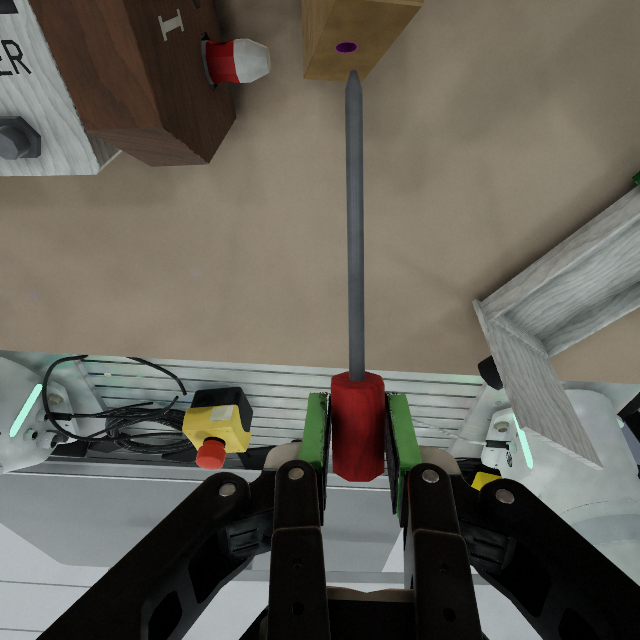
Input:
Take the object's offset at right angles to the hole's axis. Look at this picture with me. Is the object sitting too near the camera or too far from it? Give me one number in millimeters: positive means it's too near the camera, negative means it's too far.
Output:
-2 mm

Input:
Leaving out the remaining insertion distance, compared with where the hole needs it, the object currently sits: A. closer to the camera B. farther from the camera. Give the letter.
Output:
B

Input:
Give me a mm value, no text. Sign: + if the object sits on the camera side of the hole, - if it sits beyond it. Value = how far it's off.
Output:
-2

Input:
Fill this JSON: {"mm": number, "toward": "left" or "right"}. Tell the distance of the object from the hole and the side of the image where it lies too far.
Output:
{"mm": 2, "toward": "right"}
